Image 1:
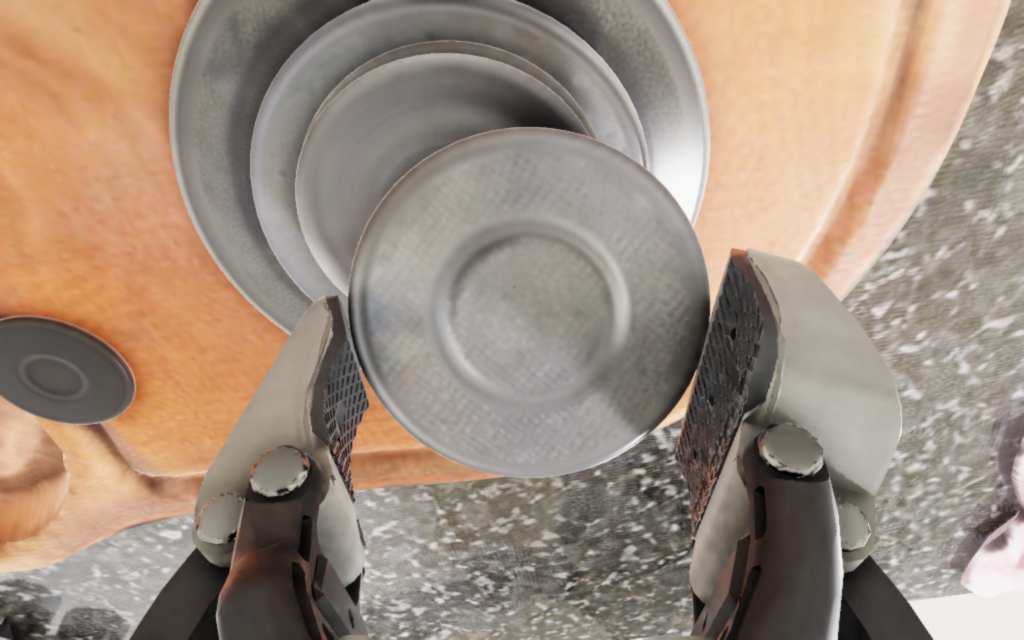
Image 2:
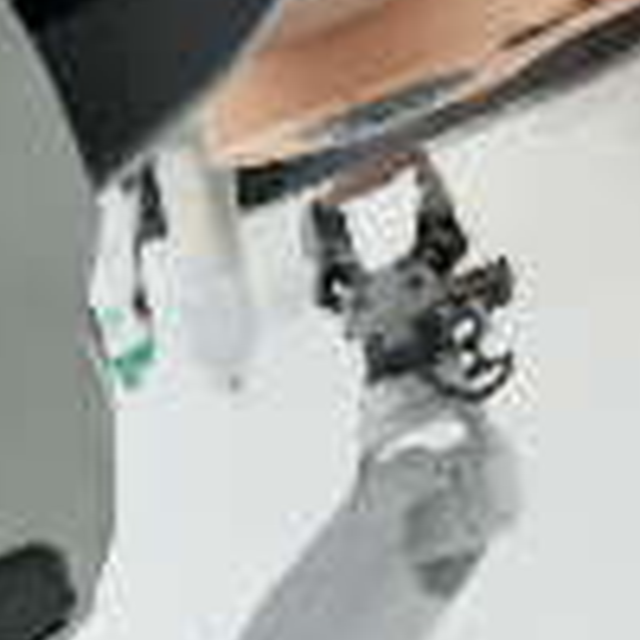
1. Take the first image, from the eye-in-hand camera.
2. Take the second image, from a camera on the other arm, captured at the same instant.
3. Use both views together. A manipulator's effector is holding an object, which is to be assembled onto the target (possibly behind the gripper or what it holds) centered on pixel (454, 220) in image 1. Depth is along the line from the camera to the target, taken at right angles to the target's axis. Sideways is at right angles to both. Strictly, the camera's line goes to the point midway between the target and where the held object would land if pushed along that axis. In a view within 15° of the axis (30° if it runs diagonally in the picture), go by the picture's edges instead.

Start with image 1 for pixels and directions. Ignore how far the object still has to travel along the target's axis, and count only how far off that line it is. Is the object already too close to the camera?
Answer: No
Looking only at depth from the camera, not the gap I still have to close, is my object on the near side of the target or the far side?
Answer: It's on the far side.
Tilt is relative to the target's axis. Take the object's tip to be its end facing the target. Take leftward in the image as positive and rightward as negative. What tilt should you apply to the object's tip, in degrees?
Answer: 4°
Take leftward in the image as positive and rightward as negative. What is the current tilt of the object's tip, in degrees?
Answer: -4°
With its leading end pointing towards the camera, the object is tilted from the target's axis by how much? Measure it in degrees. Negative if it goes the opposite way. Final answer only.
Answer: -22
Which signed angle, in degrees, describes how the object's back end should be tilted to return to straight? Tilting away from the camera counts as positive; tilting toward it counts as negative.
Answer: +22°
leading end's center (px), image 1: (527,314)
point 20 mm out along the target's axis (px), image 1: (451,264)
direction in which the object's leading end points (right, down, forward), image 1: [0.03, -0.28, 0.96]
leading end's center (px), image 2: (370,175)
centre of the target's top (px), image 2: (385,127)
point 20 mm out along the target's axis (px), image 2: (391,153)
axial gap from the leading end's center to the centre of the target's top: 30.7 mm
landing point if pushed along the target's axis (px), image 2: (362,135)
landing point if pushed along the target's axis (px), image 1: (519,239)
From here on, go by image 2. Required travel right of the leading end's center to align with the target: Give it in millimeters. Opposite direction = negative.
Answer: 17.1
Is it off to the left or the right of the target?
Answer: left
